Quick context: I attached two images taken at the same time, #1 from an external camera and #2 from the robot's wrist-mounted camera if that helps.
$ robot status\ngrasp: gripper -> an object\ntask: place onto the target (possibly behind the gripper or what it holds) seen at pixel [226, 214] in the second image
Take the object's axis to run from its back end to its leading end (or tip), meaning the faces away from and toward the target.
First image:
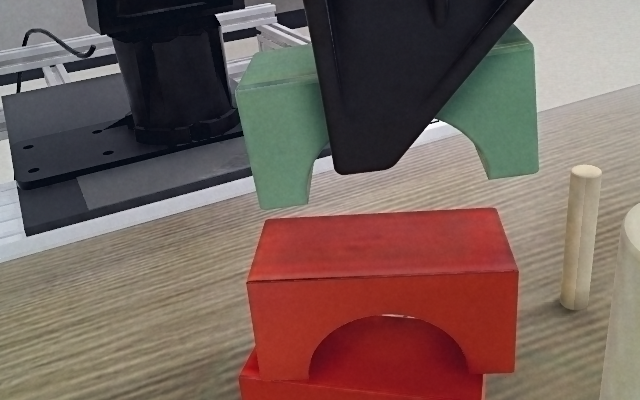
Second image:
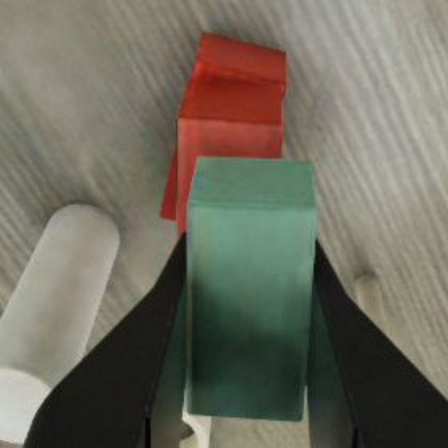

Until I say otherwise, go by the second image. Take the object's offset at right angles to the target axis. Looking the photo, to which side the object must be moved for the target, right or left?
Left
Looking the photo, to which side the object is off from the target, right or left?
Right
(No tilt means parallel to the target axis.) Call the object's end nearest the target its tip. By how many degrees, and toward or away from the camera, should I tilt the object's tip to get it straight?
5 degrees, toward the camera.
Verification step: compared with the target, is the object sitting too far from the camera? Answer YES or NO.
YES
